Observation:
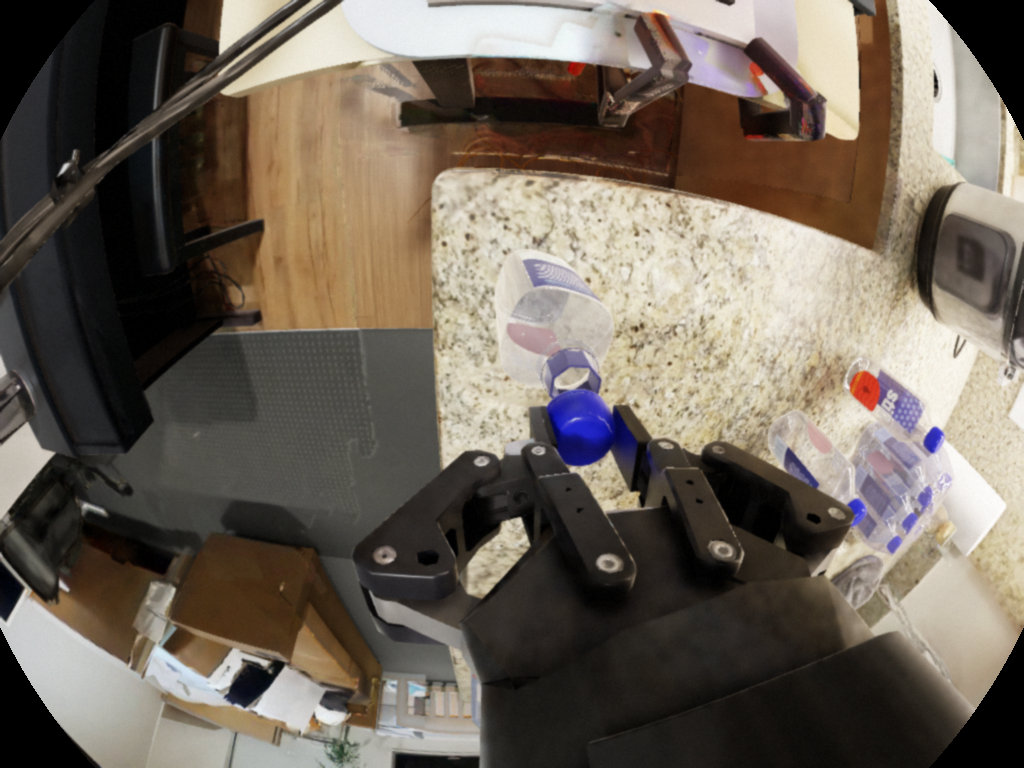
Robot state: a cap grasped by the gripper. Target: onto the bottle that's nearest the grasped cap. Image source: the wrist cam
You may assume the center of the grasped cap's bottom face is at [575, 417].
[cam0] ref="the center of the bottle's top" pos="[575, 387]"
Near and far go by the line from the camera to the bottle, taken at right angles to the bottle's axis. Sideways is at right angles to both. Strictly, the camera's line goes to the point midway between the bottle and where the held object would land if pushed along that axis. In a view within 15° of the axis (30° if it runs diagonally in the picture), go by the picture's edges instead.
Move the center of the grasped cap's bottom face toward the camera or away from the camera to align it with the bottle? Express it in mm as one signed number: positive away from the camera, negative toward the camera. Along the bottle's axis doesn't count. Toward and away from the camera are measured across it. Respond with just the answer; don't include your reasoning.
-6
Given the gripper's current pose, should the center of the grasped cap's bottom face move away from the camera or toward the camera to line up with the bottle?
Toward
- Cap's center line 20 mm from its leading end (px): [582, 442]
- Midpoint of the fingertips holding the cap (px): [577, 427]
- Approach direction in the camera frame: [-0.07, -0.50, 0.86]
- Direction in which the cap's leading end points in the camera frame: [-0.02, -0.46, 0.89]
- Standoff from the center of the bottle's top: 14 mm
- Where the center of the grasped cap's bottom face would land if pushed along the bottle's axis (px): [569, 400]
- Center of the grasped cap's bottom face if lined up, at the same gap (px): [582, 403]
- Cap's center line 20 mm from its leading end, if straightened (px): [584, 444]
